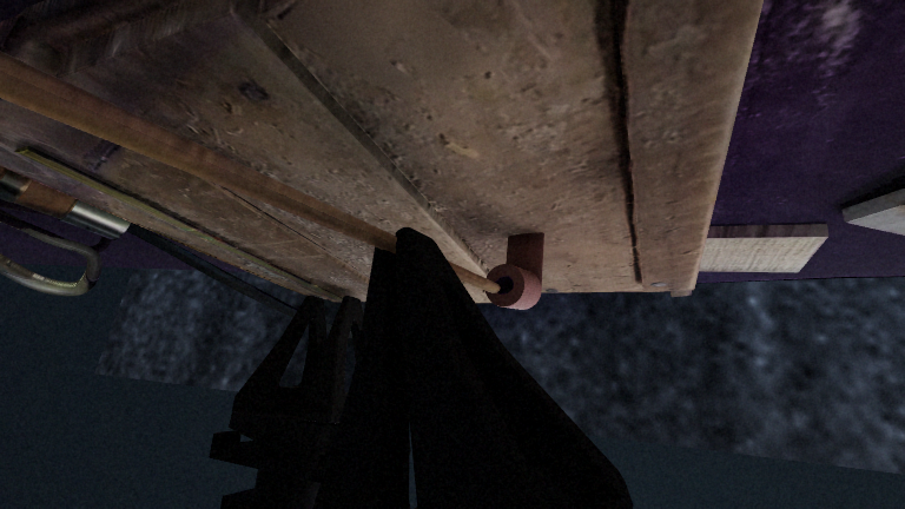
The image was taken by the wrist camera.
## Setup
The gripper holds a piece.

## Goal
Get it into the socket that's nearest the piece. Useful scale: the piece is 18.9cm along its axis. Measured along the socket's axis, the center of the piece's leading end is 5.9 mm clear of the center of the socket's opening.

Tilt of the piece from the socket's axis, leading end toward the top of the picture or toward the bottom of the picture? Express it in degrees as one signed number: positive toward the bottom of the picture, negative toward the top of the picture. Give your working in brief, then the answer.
Leading end at (495, 288)
50 mm back along its center line: (430, 260)
If it were straight, that would be at (424, 272)
The difference has a component of 13.4 px toward the top of the picture
At about 3.68 px/mm, that's 13.4 / 3.68 = 3.6 mm
Its back end leans asin(3.6 / 50) = 4° that way, so its leading end points toward the bottom of the picture
=> +4
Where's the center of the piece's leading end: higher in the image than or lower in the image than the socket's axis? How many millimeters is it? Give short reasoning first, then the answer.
Leading end at (495, 288), socket at (504, 285)
Gap along the axis ≈ 5.9 mm
Pushed straight in, it lands at (501, 289)
Its miss has a component of 5.3 px toward the bottom of the picture
Scale that way ≈ 2.64 px/mm
Offset = 5.3 / 2.64 = 2.0 mm
=> Lower, 2.0 mm
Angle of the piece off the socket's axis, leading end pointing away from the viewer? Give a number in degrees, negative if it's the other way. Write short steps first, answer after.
Leading end at (495, 288)
50 mm back along its center line: (430, 260)
If it were straight, that would be at (424, 272)
The difference has a component of 3.2 px toward the viewer
At about 3.12 px/mm, that's 3.2 / 3.12 = 1.0 mm
Its back end leans asin(1.0 / 50) = 1° that way, so its leading end points away from the viewer
=> +1
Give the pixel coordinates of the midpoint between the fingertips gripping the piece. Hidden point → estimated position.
(405, 238)
